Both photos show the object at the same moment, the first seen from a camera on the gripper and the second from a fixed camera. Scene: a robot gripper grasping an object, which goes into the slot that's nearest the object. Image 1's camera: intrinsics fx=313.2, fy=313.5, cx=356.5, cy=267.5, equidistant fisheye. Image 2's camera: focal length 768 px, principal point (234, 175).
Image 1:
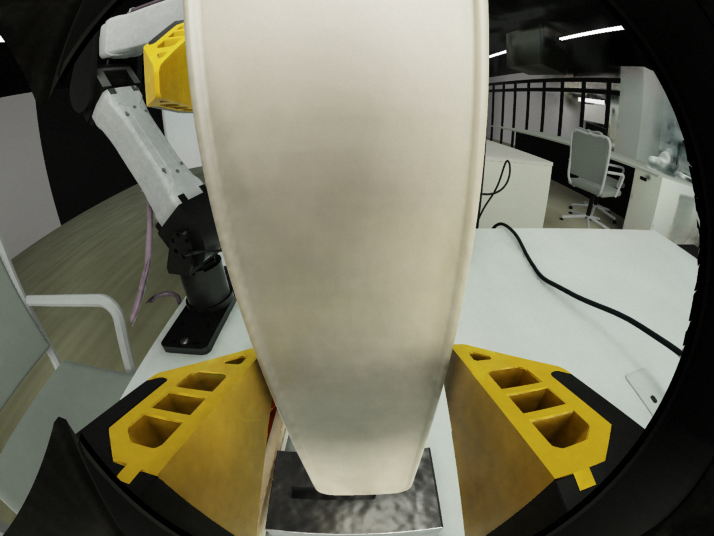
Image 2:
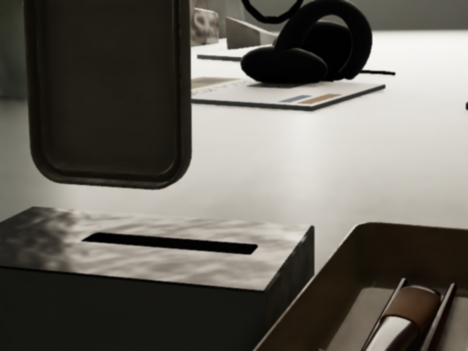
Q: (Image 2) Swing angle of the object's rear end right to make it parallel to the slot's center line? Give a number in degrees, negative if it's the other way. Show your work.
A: Bottom at (111, 185)
30 mm back along its center line: (108, 92)
If it were straight, that would be at (106, 92)
The difference has a component of 2.7 px right
At about 3.21 px/mm, that's 2.7 / 3.21 = 0.8 mm
Its rear end leans asin(0.8 / 30) = 2° that way, so its bottom points left
=> -2
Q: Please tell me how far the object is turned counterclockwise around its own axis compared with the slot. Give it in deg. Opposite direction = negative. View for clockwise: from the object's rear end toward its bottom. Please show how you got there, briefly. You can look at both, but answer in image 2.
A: Across its bottom, its midline runs from (53, 181) to (172, 188)
Matched to the slot, that would run from (53, 181) to (172, 188)
So it's rolled about 0°
=> 0
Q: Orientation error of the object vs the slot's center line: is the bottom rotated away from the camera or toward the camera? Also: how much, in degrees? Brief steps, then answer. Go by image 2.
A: If it were straight, the object would be seen about 77° from end-on
It's seen about 79° from end-on
Its rear end leans 79 - 77 = 2° away from the camera, so its bottom points toward the camera
=> Toward, 2°
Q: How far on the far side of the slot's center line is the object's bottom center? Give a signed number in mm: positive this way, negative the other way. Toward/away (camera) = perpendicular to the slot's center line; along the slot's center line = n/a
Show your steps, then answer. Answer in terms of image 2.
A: Image 2: bottom at (111, 185), slot at (168, 242)
Image 1: bottom at (363, 490), slot at (331, 493)
Let g be the gap along the axis, d the offset away from image 2's camera, and s the offset to the right in image 2
s ≈ -17.1 mm
In image 2 it looks 19.5 mm out along the axis: 0.95 g + 0.31 d + 0.01 s = 19.5
In image 1 it looks -3.6 mm out along the axis: 0.35 g - 0.93 d - 0.13 s = -3.6
Solving: g = 16.6 mm, d = 12.5 mm
=> +12.5
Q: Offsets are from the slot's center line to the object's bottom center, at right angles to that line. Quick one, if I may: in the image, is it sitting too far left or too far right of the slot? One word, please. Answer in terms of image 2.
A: left
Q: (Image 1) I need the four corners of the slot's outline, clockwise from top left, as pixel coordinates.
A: (289, 484), (375, 485), (376, 499), (287, 497)
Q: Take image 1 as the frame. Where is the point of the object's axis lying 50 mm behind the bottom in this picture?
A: (361, 460)
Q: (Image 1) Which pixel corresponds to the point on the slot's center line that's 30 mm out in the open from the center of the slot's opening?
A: (326, 476)
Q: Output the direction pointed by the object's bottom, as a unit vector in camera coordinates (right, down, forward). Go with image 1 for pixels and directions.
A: [0.04, 0.84, 0.54]
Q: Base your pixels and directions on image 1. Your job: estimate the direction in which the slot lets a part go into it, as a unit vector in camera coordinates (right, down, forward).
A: [0.04, 0.87, 0.48]
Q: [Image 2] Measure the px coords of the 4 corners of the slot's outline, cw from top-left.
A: (80, 241), (94, 232), (260, 244), (250, 254)
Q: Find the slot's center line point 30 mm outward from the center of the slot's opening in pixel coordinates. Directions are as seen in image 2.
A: (164, 149)
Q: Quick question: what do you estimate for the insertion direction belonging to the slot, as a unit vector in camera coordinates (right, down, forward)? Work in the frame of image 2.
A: [0.02, 0.97, 0.23]
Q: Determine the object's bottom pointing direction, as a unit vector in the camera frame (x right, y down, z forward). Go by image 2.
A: [0.00, 0.98, 0.17]
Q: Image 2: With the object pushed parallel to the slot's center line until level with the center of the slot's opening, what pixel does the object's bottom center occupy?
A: (114, 234)
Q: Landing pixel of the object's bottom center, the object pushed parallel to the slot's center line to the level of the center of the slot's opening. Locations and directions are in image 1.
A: (364, 498)
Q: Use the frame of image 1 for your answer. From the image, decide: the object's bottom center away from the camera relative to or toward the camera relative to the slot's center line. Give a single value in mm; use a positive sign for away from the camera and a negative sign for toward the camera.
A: -7.7
